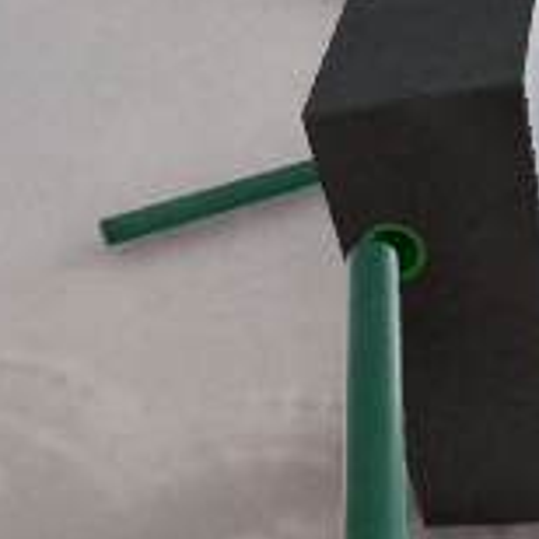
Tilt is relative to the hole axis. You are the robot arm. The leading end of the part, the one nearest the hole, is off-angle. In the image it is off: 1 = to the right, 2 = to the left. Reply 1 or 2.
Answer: 2

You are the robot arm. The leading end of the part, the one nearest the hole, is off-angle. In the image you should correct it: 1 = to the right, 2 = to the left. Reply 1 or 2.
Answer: 1

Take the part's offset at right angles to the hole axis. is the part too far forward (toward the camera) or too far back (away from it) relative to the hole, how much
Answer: too far forward, 8 mm

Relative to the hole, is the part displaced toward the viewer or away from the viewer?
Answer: Toward the viewer
